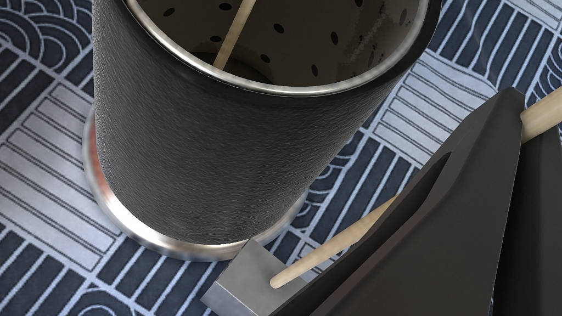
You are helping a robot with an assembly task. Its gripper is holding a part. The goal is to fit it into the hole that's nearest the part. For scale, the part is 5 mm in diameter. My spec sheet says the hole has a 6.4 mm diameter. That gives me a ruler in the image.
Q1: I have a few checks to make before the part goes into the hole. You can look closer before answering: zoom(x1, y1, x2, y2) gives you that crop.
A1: zoom(220, 216, 320, 316)
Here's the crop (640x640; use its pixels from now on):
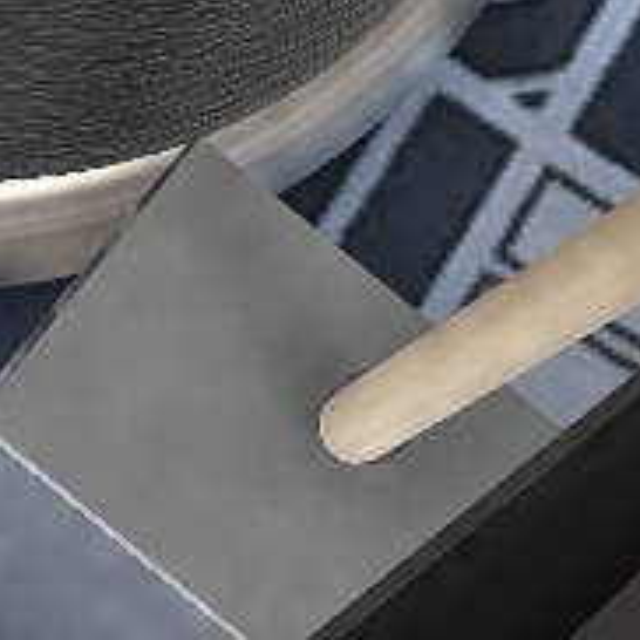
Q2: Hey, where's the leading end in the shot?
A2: (353, 427)
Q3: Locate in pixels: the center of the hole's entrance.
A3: (369, 417)
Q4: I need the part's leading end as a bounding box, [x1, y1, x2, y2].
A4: [317, 389, 389, 465]
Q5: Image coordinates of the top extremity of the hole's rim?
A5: (369, 369)
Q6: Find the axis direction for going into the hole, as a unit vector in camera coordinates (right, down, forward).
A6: [-0.25, 0.36, 0.90]
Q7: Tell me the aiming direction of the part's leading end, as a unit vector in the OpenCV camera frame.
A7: [-0.24, 0.33, 0.91]
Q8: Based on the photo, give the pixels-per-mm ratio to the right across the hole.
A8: 14.6
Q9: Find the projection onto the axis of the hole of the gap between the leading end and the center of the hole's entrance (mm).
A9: 2 mm
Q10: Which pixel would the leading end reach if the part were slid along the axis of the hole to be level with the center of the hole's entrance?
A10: (344, 433)
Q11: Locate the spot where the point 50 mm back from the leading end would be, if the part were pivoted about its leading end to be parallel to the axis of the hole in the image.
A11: (572, 263)
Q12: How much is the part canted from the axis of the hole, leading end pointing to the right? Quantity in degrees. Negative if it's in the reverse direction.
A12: 0
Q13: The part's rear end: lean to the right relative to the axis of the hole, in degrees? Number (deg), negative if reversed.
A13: 0
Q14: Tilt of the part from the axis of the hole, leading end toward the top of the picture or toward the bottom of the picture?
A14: up
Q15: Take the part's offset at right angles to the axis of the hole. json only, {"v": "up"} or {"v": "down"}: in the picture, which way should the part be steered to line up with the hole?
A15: {"v": "up"}
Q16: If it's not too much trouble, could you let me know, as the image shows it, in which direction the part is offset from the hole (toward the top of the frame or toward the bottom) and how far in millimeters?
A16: Toward the bottom of the frame, 1 mm
